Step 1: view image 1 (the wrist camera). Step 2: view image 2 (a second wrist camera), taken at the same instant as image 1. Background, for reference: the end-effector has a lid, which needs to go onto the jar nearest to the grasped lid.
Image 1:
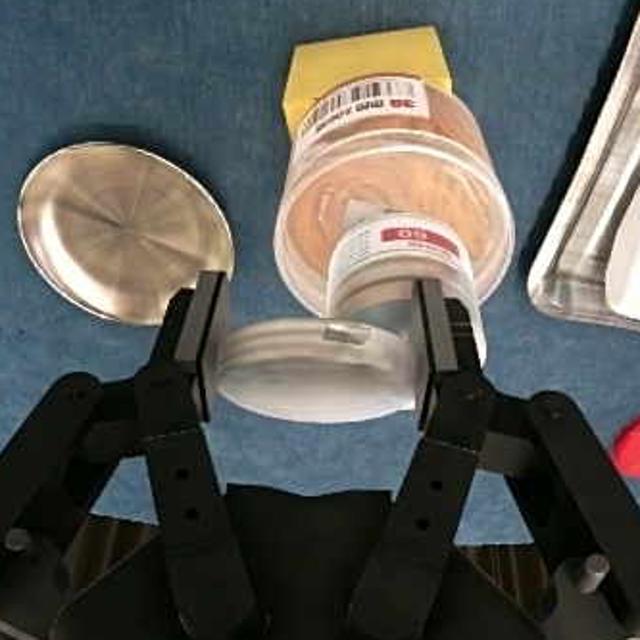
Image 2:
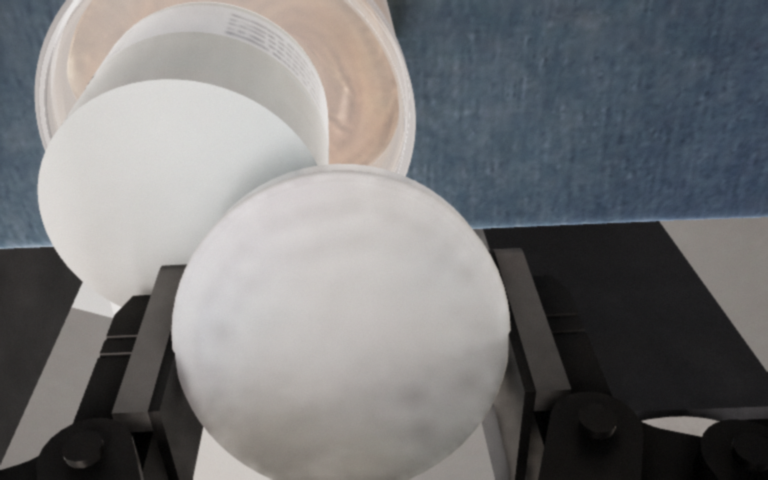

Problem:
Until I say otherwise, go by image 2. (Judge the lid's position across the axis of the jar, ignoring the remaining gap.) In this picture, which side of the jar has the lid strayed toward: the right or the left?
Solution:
It has strayed toward the right.
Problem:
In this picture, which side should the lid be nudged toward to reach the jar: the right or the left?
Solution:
It should be nudged toward the left.
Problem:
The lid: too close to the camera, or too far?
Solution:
Too far
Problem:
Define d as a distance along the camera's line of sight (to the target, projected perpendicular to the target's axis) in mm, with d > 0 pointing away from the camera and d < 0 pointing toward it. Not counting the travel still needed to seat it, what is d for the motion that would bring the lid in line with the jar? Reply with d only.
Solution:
-8.3
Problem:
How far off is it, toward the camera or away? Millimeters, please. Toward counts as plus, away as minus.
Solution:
-8.3 mm
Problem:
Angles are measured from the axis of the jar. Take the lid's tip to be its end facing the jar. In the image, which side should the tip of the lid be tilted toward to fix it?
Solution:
Left
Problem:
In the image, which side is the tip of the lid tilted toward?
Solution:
Right
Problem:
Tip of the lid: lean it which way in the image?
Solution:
Left
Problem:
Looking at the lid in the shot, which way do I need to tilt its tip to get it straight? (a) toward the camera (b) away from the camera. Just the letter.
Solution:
a
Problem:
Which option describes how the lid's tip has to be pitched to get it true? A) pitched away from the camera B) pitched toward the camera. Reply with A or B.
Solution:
B
